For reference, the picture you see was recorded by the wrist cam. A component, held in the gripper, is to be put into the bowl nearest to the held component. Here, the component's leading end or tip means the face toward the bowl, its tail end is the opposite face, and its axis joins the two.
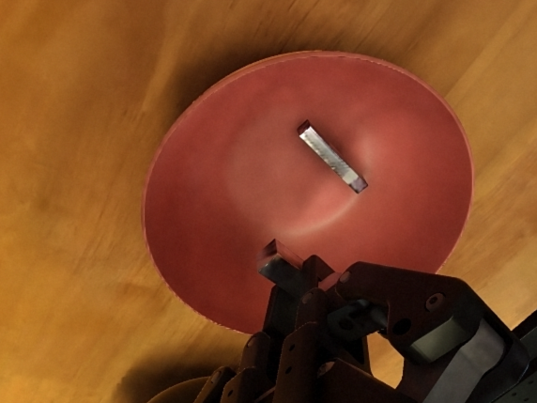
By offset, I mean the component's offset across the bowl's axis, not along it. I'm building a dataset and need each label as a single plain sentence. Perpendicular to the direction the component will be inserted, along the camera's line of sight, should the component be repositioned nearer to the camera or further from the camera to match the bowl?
It should be repositioned nearer to the camera.
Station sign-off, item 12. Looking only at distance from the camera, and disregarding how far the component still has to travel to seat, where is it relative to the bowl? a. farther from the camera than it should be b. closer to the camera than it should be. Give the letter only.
a
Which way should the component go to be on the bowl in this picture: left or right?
right
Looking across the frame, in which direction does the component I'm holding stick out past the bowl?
To the left.
